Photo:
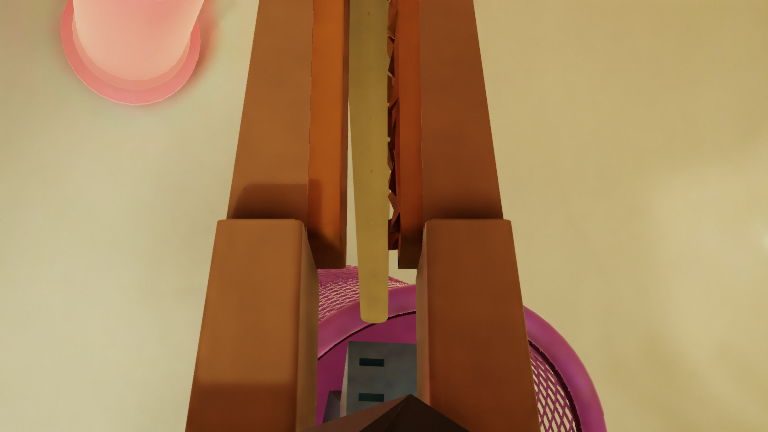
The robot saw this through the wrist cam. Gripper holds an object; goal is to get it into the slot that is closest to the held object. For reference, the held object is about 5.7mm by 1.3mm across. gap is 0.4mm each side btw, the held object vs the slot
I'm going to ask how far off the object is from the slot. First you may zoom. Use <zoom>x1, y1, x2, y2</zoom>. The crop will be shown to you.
<zoom>280, 202, 510, 432</zoom>
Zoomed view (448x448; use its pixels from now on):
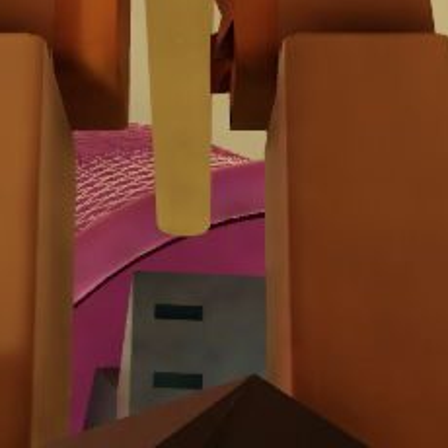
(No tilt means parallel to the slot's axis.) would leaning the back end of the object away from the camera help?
yes
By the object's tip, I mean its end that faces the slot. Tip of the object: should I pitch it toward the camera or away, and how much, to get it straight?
Toward, 4°
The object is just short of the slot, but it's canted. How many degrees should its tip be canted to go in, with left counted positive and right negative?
+5°
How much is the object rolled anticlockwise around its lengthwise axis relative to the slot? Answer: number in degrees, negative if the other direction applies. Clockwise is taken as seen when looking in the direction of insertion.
-1
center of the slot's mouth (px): [177, 380]
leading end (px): [184, 230]
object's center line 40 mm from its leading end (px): [180, 46]
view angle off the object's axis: 24°
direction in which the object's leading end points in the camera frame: [0.00, 0.52, 0.86]
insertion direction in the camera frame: [-0.09, 0.56, 0.82]
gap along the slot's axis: 42 mm
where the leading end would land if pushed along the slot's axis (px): [157, 377]
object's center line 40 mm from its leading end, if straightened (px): [221, 25]
